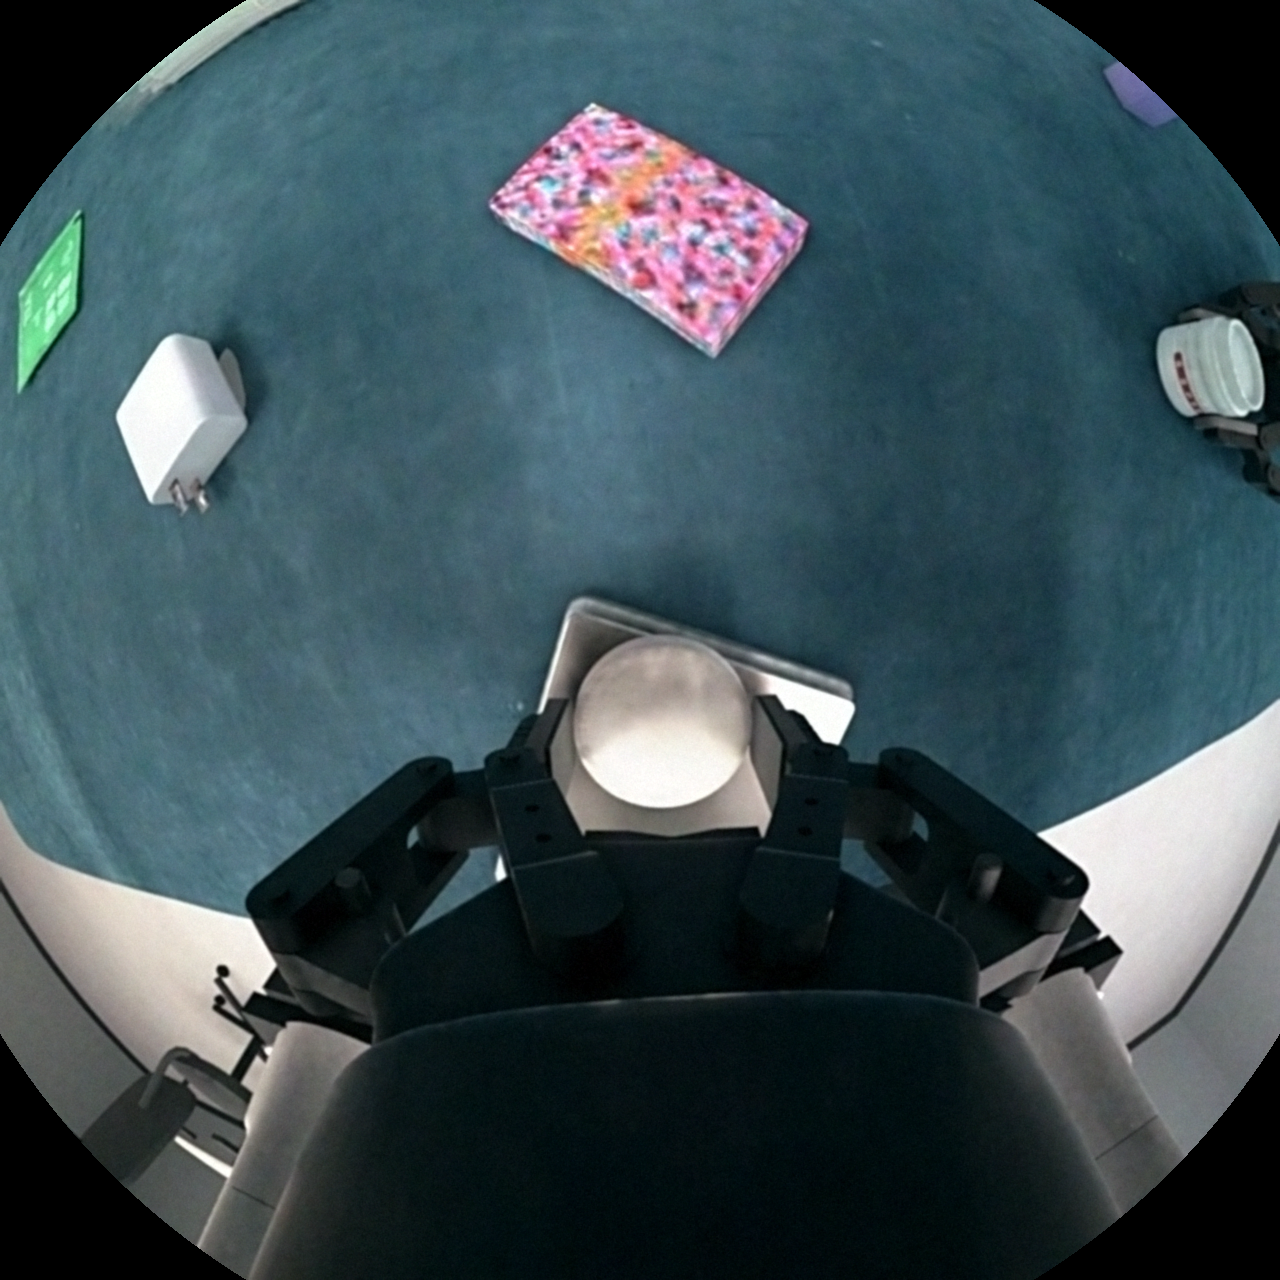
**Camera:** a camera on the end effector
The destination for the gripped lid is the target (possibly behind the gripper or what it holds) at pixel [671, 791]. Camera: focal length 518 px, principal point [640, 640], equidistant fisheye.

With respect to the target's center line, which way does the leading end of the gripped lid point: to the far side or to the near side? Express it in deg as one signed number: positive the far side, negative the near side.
+1

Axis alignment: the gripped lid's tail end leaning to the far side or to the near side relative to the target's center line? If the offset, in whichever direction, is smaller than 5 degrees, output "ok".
ok

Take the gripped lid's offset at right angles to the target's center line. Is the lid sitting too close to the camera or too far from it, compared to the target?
Too close

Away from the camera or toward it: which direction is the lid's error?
Toward the camera.
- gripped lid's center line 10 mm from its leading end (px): [663, 731]
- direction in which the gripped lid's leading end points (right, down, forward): [0.00, -0.24, 0.97]
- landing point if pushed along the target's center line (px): [661, 716]
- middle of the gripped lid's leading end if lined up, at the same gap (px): [671, 793]
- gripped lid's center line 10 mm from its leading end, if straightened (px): [663, 731]
